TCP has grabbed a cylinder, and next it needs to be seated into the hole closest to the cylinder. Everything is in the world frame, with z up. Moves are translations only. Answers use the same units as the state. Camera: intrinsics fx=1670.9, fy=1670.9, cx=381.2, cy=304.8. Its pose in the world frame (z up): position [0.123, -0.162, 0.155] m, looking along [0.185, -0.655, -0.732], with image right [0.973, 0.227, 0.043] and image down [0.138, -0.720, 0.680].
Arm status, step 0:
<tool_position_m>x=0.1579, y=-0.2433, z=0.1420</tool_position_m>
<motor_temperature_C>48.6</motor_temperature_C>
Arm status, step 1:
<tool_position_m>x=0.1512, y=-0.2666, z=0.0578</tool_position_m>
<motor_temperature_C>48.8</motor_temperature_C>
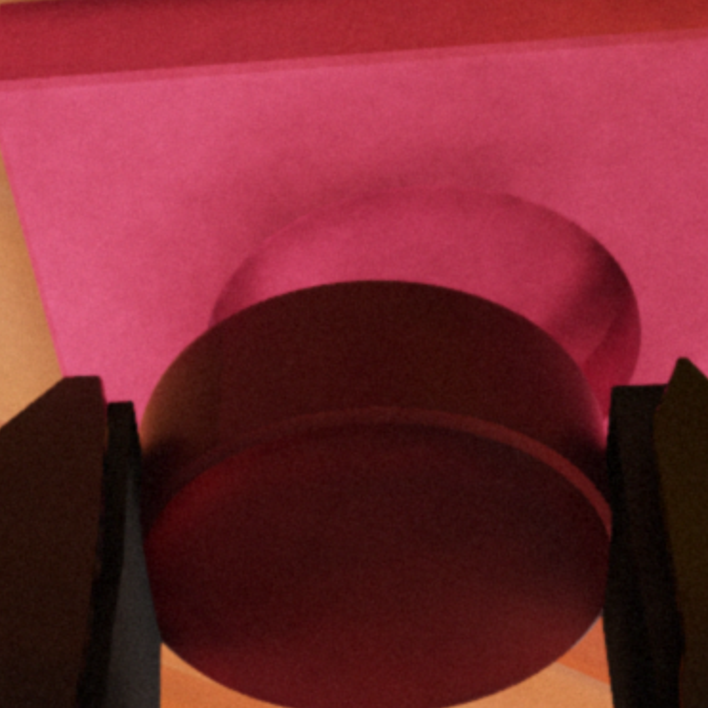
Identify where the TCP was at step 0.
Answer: x=0.1579, y=-0.2433, z=0.1420
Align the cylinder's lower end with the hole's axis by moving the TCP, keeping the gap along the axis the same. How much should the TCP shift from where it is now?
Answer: x=0.0070, y=-0.0039, z=0.0000
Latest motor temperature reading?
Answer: 48.8 C
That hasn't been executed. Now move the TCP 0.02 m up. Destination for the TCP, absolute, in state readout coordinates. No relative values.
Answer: x=0.1512, y=-0.2666, z=0.0778
